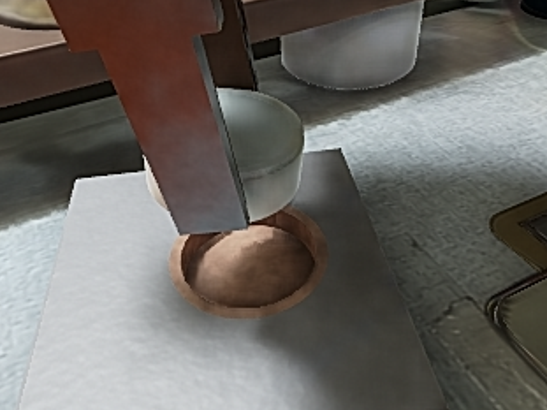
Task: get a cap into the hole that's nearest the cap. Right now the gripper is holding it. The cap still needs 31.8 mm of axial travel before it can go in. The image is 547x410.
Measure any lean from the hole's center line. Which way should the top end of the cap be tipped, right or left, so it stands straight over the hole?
It should be tipped left.
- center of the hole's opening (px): (248, 252)
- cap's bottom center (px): (224, 174)
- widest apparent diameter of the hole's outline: 137 px
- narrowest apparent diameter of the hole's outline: 101 px
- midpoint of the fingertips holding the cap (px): (226, 157)
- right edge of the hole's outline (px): (315, 242)
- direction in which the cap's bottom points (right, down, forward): [-0.06, 0.77, 0.63]
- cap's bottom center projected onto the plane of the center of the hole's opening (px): (235, 253)
